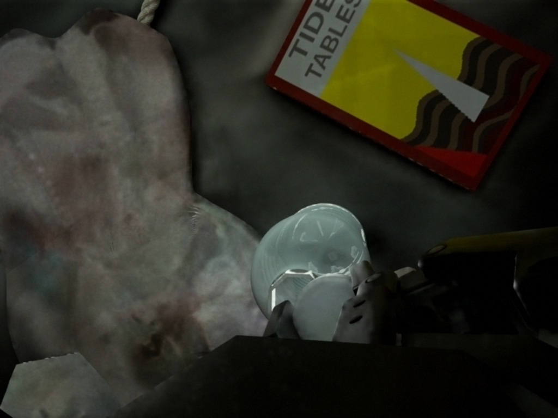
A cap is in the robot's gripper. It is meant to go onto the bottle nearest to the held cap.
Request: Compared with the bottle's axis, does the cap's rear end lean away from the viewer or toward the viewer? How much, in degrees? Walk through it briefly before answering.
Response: If it were straight, the cap would be seen about 15° from end-on
It's seen about 11° from end-on
Its rear end leans 15 - 11 = 4° toward the viewer, so its leading end points away from the viewer
Answer: toward, 4°

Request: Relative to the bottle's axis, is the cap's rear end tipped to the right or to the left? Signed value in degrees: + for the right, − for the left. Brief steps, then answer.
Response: Leading end at (335, 312)
10 mm back along its center line: (333, 317)
If it were straight, that would be at (334, 319)
The difference has a component of 2.2 px to the left
At about 2.84 px/mm, that's 2.2 / 2.84 = 0.8 mm
Its rear end leans asin(0.8 / 10) = 5° that way, so its leading end points to the right
Answer: -5

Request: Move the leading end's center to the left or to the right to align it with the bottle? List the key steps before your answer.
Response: Leading end at (335, 312), bottle at (297, 302)
Gap along the axis ≈ 4.0 mm
Pushed straight on, it lands at (335, 309)
Its miss has a component of 39.0 px to the right
Scale that way ≈ 2.59 px/mm
Offset = 39.0 / 2.59 = 15.1 mm
Answer: left

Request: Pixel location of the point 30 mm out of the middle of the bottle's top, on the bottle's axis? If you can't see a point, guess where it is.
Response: (287, 325)

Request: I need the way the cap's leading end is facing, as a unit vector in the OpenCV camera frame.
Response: [0.20, 0.05, 0.98]
